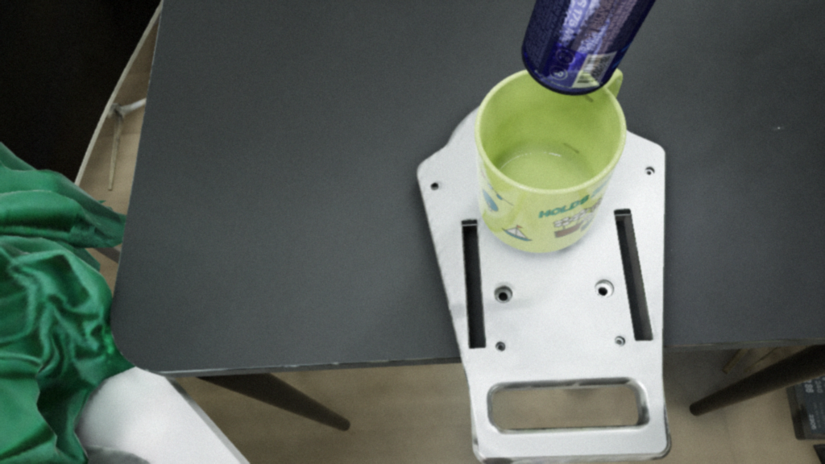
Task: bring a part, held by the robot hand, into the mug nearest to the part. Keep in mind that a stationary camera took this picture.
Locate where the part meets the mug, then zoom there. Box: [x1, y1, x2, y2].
[380, 0, 690, 310]
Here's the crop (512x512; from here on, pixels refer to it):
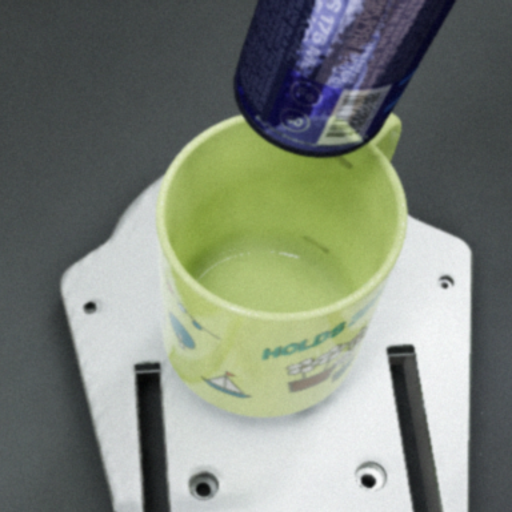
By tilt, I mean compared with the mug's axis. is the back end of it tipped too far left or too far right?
right
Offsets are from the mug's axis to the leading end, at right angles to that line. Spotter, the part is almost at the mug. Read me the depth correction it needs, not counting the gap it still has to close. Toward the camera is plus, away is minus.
+28.0 mm
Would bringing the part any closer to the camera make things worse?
No
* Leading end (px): (310, 92)
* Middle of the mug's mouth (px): (280, 209)
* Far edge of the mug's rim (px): (296, 115)
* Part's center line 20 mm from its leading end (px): (329, 51)
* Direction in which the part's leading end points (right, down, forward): [-0.05, 0.38, 0.92]
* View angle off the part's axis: 42°
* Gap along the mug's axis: 0.0282 m
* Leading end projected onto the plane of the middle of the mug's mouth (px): (301, 144)
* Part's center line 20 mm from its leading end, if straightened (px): (318, 51)
